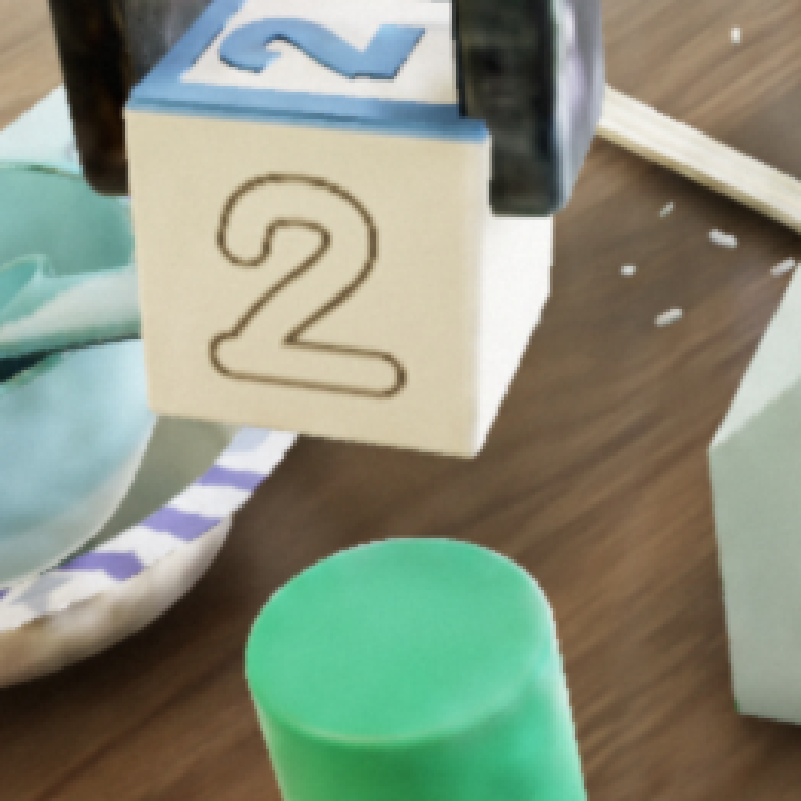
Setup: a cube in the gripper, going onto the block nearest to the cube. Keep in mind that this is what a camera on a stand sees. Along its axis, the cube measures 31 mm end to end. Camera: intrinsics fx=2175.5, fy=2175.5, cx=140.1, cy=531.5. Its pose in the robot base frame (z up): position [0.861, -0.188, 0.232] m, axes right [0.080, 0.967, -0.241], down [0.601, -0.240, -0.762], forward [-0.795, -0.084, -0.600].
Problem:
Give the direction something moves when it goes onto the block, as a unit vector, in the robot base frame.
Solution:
[0.00, 0.00, -1.00]

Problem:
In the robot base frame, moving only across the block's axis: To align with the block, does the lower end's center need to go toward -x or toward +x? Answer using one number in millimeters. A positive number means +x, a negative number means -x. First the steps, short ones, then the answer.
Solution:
Move to the right ≈ -2.1 mm, along [0.03, 1.00, 0.00]
Move further from the camera ≈ -17.2 mm, along [-1.00, 0.03, 0.00]
x: -2.1 × 0.03 + -17.2 × -1.0 = 17.1 mm
Final answer: 17.1

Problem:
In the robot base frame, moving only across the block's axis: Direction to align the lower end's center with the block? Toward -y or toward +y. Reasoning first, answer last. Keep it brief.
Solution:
Move to the right ≈ -2.1 mm, along [0.03, 1.00, 0.00]
Move further from the camera ≈ -17.2 mm, along [-1.00, 0.03, 0.00]
y: -2.1 × 1.0 + -17.2 × 0.03 = -2.6 mm
Final answer: -y

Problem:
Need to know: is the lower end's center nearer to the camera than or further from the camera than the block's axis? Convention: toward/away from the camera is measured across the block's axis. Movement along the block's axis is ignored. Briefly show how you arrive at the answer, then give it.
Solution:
Lower end at (354, 353), block at (394, 630)
Gap along the axis ≈ 19.6 mm
Pushed straight on, it lands at (390, 514)
Its miss has a component of 114.3 px further from the camera
Scale that way ≈ 6.66 px/mm
Offset = 114.3 / 6.66 = 17.2 mm
Final answer: Further

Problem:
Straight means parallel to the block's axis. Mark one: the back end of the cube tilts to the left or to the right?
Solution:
right

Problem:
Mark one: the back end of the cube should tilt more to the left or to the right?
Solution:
left

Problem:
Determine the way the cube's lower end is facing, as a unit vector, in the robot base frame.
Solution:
[0.04, -0.18, -0.98]

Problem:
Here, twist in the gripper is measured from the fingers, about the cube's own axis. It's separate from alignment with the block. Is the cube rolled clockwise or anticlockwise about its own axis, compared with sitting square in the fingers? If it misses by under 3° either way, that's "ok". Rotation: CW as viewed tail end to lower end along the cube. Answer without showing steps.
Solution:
ok

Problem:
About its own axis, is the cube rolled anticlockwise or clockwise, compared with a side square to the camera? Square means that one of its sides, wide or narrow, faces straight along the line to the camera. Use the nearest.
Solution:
Clockwise

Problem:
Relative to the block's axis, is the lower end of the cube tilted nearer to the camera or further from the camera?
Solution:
Nearer

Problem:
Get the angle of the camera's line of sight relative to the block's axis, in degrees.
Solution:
49°

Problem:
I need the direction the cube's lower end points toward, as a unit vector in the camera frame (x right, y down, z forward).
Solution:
[0.07, 0.82, 0.57]
